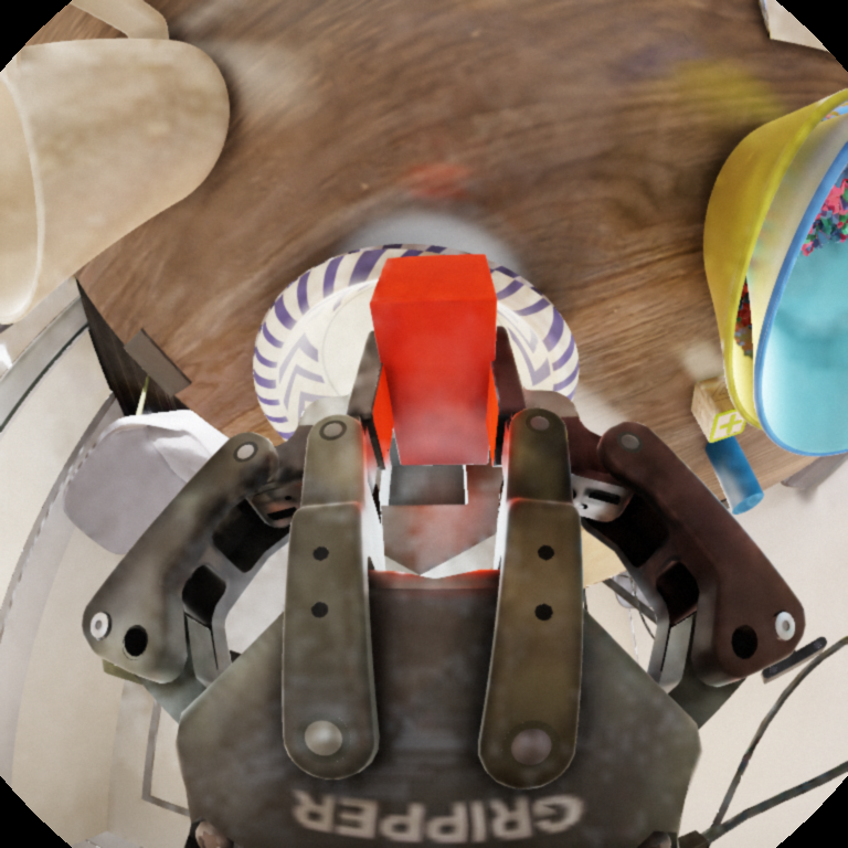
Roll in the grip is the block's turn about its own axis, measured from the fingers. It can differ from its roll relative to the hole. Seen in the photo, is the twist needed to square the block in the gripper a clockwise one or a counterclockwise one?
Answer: It's a counterclockwise twist.

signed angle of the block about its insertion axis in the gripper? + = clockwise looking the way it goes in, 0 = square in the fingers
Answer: +2°

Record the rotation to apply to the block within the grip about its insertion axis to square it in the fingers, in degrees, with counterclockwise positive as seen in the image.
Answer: +2°

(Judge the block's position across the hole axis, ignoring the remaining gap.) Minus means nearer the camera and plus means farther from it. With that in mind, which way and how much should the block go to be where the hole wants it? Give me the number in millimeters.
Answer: -8.9 mm

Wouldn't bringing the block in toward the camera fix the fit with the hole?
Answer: Yes

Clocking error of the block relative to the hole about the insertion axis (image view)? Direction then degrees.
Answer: CW 2 deg

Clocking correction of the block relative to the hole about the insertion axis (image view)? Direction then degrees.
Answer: CCW 2 deg

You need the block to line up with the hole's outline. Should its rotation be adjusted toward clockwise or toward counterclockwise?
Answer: It should be adjusted toward counterclockwise.

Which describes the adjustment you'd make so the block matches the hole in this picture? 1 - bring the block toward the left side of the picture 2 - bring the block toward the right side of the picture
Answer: 1

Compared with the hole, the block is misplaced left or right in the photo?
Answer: Right
